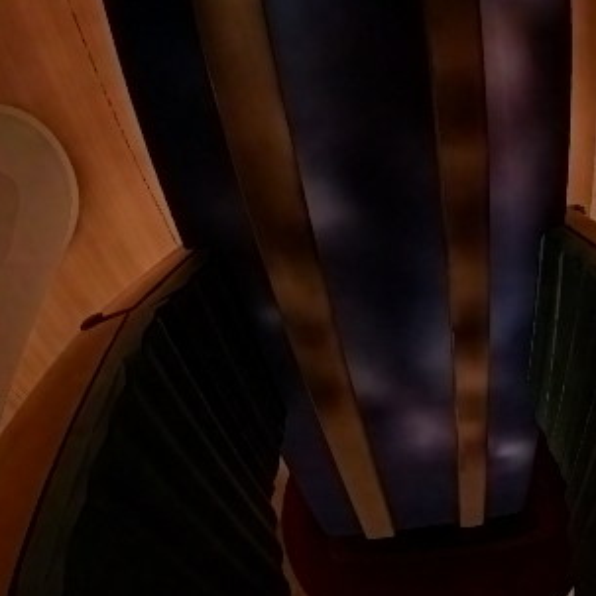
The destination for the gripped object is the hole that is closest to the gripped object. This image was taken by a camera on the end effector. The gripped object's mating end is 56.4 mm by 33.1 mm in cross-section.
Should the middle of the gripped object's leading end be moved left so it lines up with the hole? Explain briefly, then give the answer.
Leading end at [420, 484], hole at [437, 494]
Gap along the axis ≈ 9.3 mm
Pushed straight in, it lands at [423, 497]
Its miss has a component of 14.4 px left
Scale that way ≈ 3.27 px/mm
Offset = 14.4 / 3.27 = 4.4 mm
So: No
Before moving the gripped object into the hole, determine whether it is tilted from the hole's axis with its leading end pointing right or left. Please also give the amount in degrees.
1 degree left
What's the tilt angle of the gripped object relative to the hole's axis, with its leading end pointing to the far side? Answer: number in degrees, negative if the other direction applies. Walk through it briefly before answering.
If it were straight, the gripped object would be seen about 27° from end-on
It's seen about 32° from end-on
Its back end leans 32 - 27 = 5° to the far side, so its leading end points to the near side
So: -5
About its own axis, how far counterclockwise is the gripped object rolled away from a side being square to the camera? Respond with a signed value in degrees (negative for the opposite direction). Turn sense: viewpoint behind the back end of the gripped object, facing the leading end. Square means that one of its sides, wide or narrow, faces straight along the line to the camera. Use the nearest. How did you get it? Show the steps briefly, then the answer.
Across its leading end, its midline runs from [326, 494] to [514, 470]
Square to the camera, that would run from [326, 498] to [513, 467]
So it's rolled about 3° clockwise
So: -3
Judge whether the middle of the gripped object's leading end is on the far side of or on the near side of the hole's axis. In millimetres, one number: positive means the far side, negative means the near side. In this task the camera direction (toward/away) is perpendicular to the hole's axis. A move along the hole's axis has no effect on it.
-0.2
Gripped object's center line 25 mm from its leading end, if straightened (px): [411, 438]
